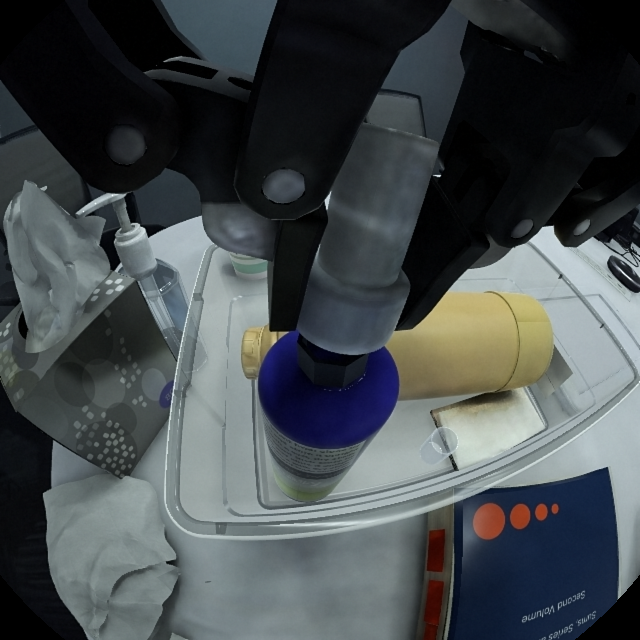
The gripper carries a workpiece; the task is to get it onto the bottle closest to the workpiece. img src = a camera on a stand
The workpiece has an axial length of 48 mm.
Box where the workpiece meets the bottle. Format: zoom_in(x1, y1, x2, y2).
zoom_in(130, 60, 520, 450)
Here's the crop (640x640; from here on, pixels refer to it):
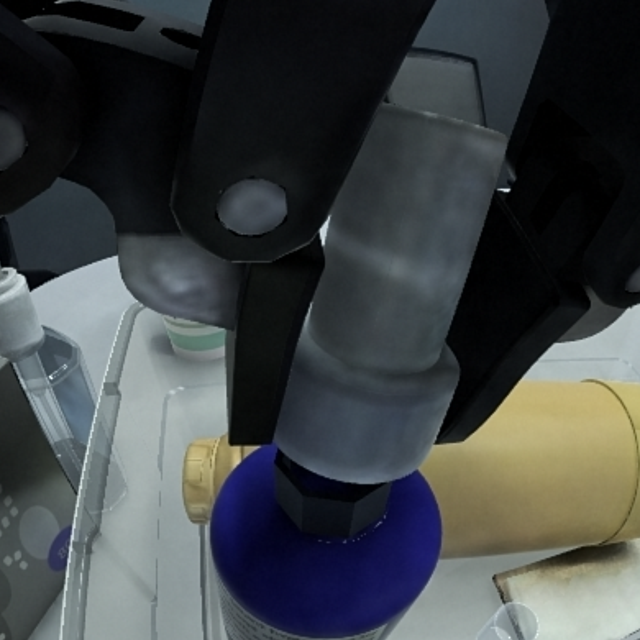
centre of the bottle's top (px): (336, 452)
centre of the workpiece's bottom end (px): (349, 420)
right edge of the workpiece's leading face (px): (432, 436)
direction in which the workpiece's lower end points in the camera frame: [-0.14, 0.75, 0.65]
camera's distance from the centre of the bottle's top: 8.4 cm
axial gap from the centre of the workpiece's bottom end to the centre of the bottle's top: 9.9 mm
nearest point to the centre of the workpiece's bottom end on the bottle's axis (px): (340, 412)
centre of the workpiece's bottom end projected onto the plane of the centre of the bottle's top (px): (345, 460)
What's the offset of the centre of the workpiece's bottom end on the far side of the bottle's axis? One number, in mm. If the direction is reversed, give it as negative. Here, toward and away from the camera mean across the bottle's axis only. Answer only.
-1.6
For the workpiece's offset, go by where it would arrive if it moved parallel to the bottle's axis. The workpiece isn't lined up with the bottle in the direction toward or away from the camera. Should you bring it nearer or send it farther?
Farther
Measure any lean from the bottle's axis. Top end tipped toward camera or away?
away
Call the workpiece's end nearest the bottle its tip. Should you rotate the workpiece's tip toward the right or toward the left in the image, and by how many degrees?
Toward the right, 5.8°
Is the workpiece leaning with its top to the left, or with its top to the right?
Top to the right
